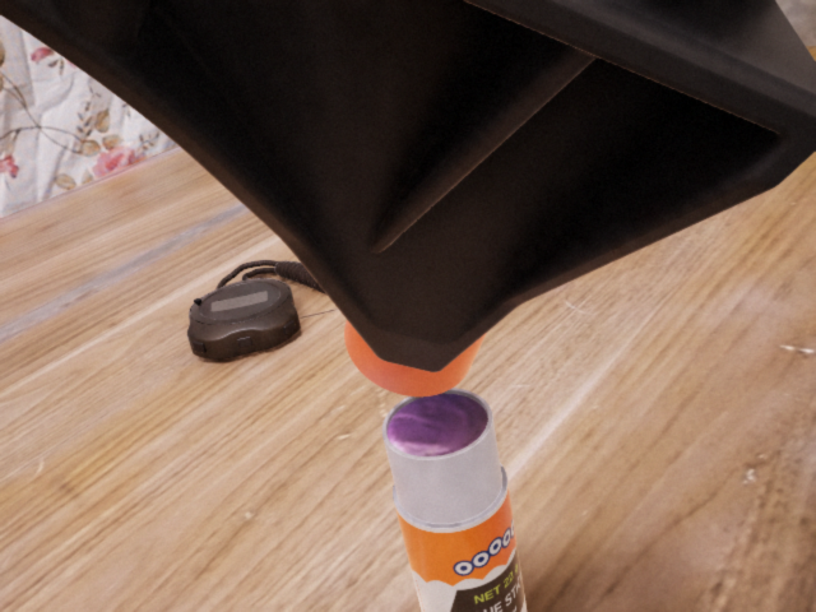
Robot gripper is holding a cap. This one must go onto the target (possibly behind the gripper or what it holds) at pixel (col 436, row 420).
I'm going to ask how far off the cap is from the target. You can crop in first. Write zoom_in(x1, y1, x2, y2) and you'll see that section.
zoom_in(270, 220, 560, 510)
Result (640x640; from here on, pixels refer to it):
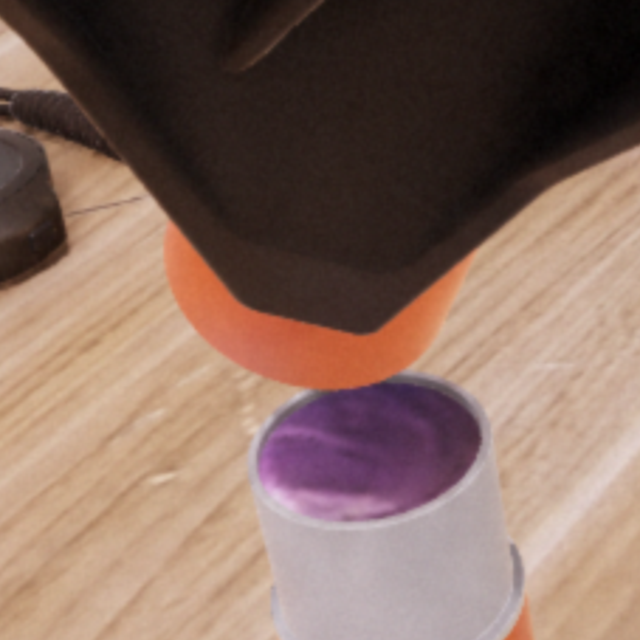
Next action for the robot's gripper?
Swing the cap's upper end 19.3 deg left and 24.7 deg away from the camera, pivoting on its leading end. Shift the cap 2 mm right. Then push it straight on.
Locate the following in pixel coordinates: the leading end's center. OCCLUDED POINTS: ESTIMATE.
(308, 264)
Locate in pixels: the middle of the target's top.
(367, 442)
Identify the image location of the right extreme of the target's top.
(490, 417)
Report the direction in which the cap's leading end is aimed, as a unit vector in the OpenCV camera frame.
[-0.21, 0.62, 0.76]
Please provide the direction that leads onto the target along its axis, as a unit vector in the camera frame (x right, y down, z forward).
[0.17, 0.86, 0.48]
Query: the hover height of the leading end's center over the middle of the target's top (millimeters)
21
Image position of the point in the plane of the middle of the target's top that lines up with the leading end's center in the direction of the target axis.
(346, 446)
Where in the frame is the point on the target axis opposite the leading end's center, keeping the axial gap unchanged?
(331, 260)
